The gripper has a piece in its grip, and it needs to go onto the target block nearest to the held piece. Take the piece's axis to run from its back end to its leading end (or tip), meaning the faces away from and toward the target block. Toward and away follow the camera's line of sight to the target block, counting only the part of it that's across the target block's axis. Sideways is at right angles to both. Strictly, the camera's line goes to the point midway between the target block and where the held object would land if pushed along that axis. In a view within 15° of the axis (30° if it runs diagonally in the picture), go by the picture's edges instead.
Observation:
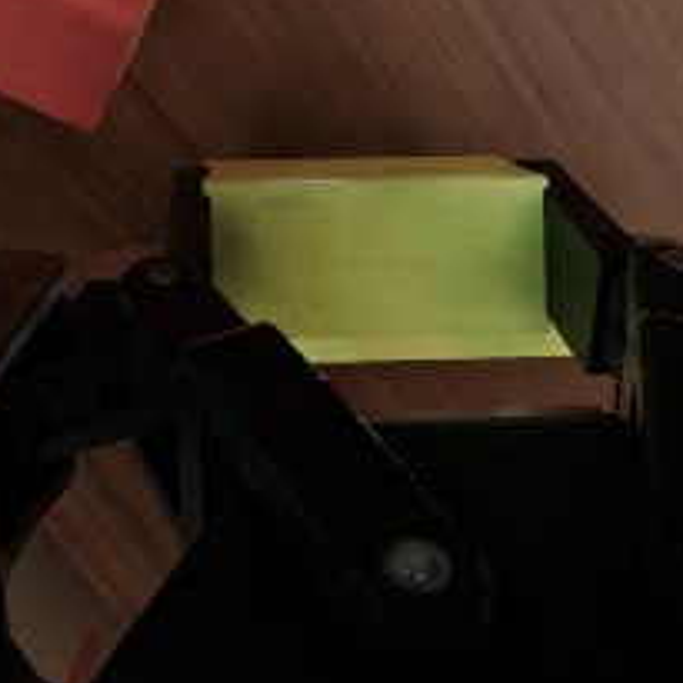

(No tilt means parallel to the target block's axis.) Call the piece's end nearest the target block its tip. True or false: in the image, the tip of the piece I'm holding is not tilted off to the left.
False

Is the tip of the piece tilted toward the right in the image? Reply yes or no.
no

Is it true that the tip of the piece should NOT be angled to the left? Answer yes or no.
yes

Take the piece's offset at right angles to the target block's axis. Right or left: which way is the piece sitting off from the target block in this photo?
left

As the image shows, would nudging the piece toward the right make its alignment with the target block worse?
No

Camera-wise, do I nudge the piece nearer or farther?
farther

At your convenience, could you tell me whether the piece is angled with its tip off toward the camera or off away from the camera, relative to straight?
Away
